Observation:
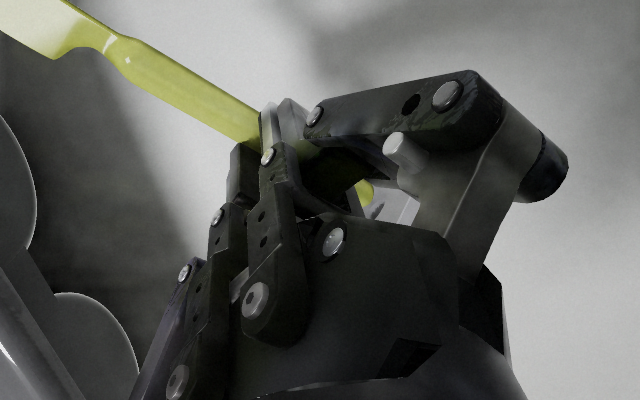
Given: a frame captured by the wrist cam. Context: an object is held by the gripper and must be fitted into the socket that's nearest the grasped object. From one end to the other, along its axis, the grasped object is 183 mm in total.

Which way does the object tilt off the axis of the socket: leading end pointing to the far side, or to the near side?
Far side
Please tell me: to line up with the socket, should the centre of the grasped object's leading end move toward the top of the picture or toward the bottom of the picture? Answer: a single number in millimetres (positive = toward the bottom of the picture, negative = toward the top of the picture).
4
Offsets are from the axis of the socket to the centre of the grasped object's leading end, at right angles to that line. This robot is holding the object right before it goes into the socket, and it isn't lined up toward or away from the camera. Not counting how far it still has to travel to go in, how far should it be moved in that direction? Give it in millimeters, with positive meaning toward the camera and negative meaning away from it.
-2 mm
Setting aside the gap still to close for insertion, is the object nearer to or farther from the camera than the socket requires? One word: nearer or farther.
nearer
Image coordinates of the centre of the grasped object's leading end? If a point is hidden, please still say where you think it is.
(367, 198)
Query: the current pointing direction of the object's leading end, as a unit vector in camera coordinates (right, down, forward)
[0.77, 0.43, 0.48]
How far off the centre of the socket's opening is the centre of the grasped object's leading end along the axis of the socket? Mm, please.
7 mm
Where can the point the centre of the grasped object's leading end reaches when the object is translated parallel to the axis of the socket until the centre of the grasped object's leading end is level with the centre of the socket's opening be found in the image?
(380, 205)
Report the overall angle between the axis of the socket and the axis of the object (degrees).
5°
